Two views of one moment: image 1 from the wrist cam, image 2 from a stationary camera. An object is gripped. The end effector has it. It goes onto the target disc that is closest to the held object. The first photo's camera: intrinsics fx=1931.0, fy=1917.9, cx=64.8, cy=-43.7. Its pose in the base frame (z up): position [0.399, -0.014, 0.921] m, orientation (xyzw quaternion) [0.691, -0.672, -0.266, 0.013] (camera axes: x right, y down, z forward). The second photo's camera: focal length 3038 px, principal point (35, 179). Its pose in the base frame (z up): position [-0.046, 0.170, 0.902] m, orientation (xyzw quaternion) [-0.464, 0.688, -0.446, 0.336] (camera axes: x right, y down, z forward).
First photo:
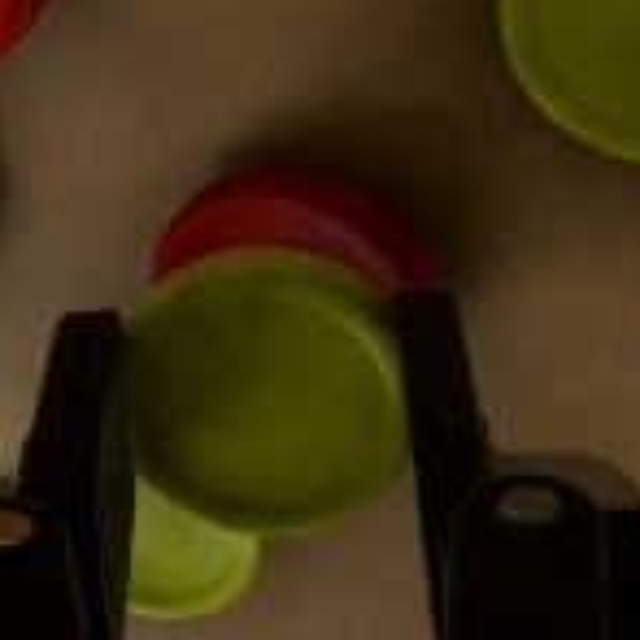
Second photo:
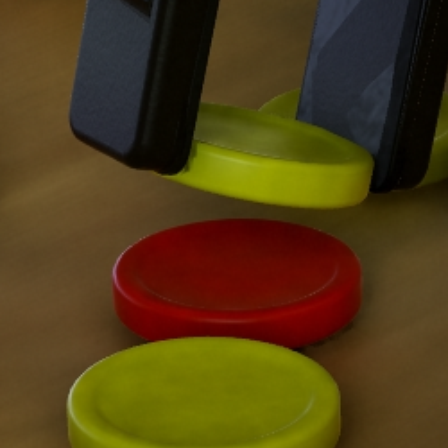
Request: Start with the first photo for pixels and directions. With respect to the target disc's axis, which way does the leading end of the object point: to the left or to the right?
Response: left
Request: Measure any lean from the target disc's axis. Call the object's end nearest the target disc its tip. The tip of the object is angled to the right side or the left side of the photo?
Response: It is angled to the left side.
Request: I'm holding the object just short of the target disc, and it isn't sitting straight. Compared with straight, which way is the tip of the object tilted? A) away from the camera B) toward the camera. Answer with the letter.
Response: A
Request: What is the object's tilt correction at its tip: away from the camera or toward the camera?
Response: The tip needs 10° toward the camera.
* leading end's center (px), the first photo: (264, 379)
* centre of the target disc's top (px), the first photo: (285, 313)
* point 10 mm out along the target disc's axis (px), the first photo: (261, 364)
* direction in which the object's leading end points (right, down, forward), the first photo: [0.08, -0.32, 0.94]
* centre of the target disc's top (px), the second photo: (236, 264)
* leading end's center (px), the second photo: (242, 174)
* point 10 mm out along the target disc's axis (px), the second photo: (234, 191)
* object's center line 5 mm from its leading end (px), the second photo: (249, 136)
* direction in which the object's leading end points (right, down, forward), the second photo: [-0.18, 0.96, 0.22]
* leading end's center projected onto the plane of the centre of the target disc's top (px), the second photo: (244, 263)
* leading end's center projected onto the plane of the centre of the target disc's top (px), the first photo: (294, 316)
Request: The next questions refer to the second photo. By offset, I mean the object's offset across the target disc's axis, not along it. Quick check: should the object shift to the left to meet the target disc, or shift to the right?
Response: It should shift to the left.
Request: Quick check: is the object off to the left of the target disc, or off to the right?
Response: It's off to the right.
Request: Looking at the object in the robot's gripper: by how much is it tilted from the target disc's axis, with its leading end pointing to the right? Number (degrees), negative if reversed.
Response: -13
